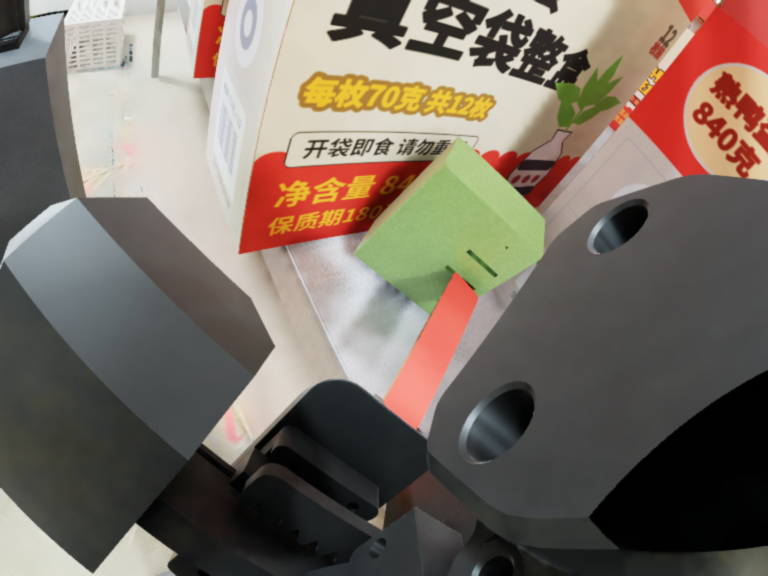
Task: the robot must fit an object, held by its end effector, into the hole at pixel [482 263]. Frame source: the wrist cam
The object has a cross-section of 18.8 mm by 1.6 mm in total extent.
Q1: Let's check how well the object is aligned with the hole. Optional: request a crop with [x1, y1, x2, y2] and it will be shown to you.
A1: [330, 220, 530, 420]
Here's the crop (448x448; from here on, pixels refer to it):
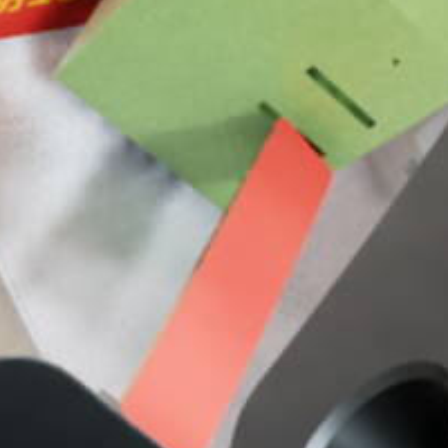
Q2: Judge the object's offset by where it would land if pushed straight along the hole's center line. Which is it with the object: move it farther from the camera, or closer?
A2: Move it closer to the camera, 12.8 mm.
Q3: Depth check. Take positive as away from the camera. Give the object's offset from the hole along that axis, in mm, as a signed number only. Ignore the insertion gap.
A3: +12.8
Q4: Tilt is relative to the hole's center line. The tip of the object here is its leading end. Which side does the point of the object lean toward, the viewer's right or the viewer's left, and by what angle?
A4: The viewer's right, 6°
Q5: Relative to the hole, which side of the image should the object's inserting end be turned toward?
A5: Left
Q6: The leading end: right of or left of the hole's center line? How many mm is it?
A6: Left, 4.7 mm
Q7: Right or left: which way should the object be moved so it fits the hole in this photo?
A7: right
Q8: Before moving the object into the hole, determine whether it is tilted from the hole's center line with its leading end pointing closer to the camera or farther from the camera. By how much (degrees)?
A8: Farther, 1°
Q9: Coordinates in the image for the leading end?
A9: (305, 145)
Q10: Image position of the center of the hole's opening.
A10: (341, 97)
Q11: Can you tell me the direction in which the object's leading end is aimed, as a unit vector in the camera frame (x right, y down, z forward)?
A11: [0.45, -0.63, 0.63]
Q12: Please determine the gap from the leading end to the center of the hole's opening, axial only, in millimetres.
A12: 3.9 mm
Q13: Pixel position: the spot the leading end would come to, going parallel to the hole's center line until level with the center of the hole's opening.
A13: (309, 133)
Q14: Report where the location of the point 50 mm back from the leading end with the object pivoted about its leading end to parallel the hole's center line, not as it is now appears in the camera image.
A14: (249, 325)
